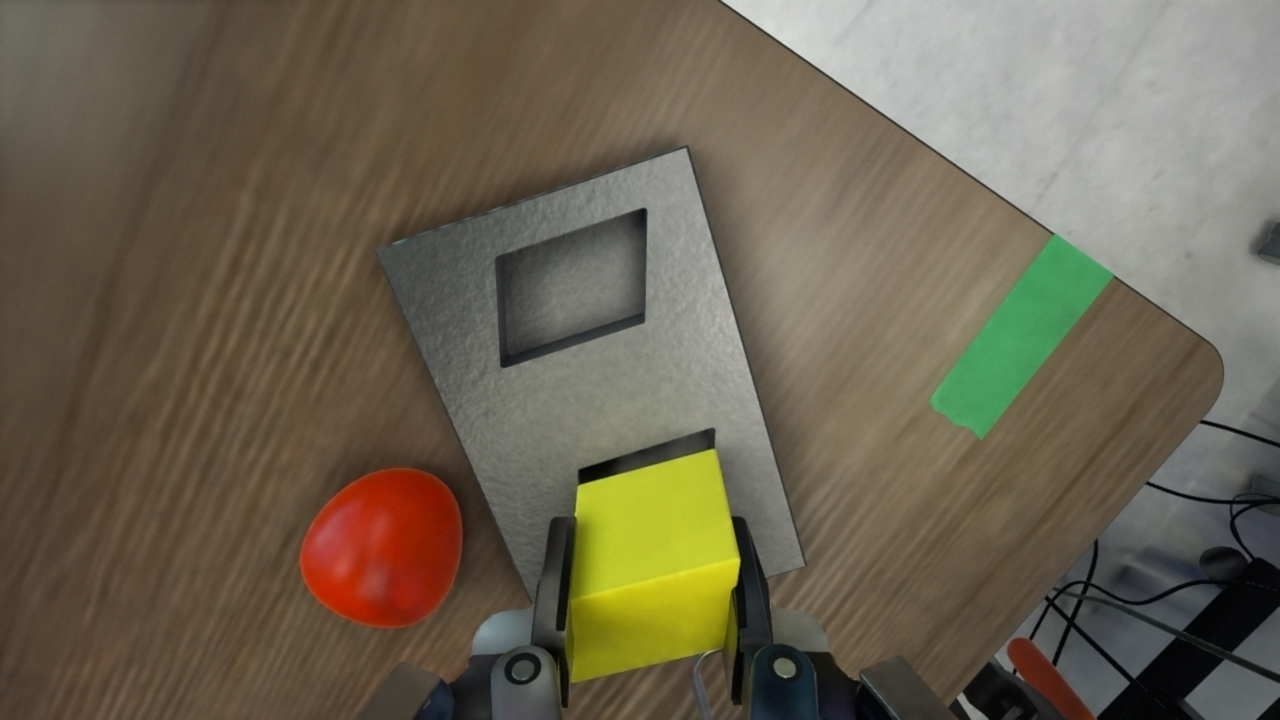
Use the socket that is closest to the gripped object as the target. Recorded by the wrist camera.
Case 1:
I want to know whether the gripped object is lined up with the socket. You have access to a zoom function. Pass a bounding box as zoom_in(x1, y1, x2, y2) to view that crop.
zoom_in(480, 310, 830, 660)
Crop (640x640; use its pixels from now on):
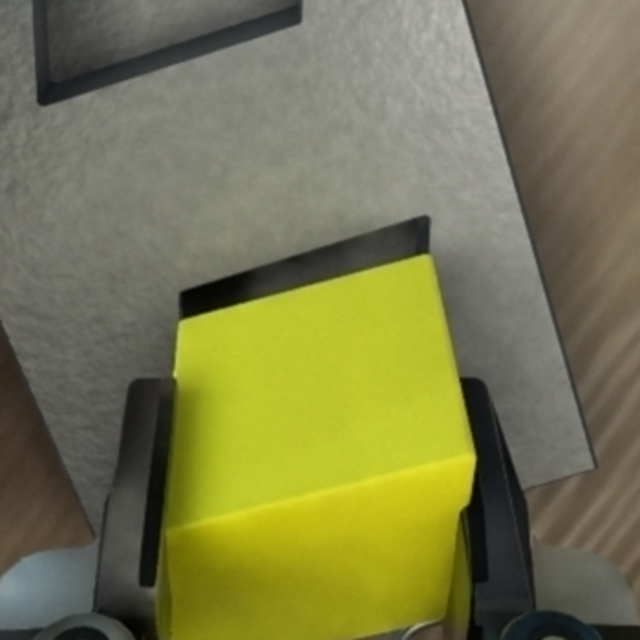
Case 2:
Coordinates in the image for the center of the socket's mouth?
(302, 340)
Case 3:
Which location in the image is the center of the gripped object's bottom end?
(300, 359)
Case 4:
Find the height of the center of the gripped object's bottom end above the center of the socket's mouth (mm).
5.2 mm
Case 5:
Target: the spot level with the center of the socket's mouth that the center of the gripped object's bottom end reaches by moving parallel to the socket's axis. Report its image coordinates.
(299, 342)
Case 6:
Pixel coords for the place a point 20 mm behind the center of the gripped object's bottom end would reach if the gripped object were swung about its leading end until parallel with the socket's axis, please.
(307, 432)
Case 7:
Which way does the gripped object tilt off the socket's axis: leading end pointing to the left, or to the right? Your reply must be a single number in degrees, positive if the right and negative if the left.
2
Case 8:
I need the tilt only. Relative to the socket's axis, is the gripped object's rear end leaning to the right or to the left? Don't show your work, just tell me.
left
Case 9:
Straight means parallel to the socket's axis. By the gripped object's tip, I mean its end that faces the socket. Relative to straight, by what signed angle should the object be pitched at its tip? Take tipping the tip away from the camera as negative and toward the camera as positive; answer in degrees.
-11°
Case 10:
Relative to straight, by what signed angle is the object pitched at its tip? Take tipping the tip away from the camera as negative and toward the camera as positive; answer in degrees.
+11°
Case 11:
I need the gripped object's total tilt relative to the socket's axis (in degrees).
11°
